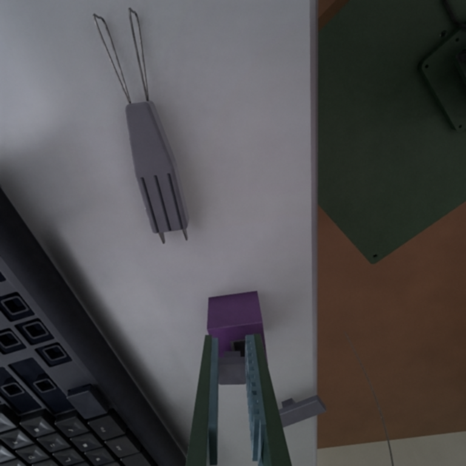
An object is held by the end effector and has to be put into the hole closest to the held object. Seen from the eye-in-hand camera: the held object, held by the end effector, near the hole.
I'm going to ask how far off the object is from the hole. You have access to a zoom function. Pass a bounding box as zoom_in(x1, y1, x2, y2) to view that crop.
zoom_in(160, 320, 260, 420)
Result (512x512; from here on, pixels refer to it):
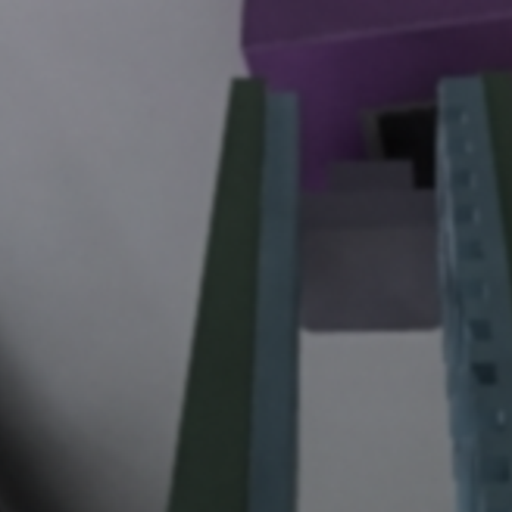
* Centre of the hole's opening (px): (439, 151)
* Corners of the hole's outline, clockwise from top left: (368, 115), (495, 98), (508, 186), (385, 202)
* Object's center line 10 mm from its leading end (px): (372, 270)
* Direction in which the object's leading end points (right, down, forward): [-0.03, -0.44, 0.90]
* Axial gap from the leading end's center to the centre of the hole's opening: 2 mm
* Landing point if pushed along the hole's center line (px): (368, 173)
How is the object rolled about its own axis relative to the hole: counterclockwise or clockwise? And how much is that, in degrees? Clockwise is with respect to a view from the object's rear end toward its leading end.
Clockwise, 9°
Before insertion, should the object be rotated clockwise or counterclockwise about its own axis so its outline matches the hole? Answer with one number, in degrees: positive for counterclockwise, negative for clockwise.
9
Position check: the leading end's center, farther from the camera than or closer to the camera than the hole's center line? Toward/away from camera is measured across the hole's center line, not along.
Farther
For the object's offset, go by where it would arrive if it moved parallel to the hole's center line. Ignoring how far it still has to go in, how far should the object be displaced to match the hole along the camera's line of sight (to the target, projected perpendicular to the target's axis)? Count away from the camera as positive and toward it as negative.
-3 mm
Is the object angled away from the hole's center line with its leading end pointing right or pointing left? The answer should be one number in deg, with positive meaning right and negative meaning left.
0
